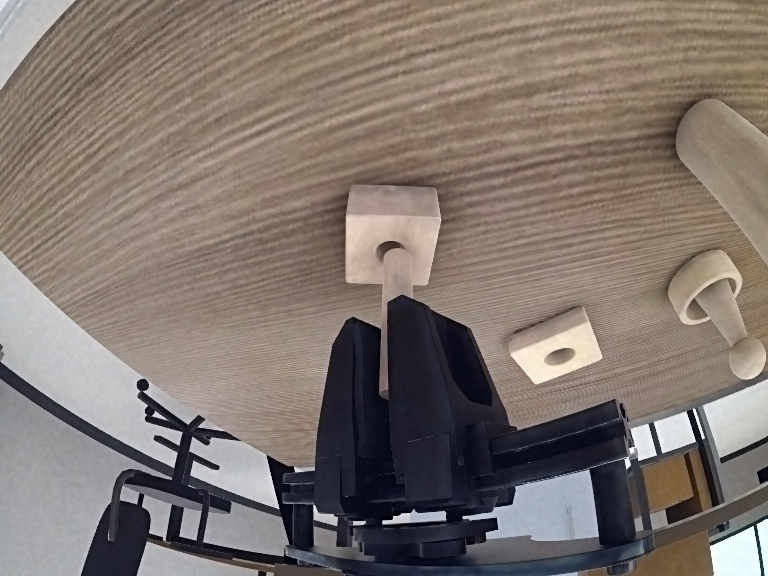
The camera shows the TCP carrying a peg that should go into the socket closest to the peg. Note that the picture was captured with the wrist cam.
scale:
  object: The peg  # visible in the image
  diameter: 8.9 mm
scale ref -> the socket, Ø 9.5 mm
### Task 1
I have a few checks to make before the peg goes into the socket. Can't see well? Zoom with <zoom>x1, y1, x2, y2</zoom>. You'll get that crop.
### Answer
<zoom>340, 220, 440, 320</zoom>
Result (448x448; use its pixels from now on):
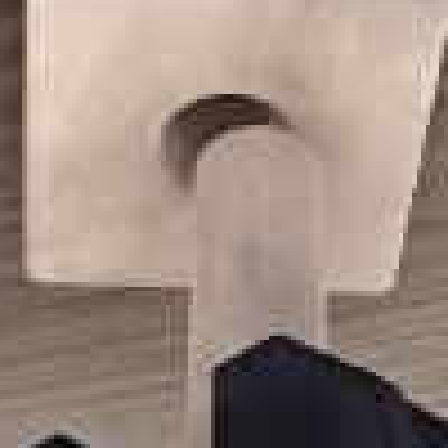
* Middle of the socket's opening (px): (228, 149)
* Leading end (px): (258, 163)
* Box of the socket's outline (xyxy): [161, 98, 296, 197]
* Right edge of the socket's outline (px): (297, 149)
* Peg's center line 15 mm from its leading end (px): (258, 333)
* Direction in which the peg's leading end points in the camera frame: [0.03, -0.79, 0.61]
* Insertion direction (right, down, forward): [0.01, -0.75, 0.67]
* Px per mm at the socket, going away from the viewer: 10.2
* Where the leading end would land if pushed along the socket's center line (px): (258, 148)
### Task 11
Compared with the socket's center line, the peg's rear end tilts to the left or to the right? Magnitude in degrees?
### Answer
Left, 1°
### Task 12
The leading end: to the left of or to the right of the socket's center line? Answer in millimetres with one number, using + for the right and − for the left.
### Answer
2
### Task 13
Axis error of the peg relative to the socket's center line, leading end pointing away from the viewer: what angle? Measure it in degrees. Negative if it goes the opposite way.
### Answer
-4
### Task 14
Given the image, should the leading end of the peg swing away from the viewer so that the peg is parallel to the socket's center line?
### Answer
Yes
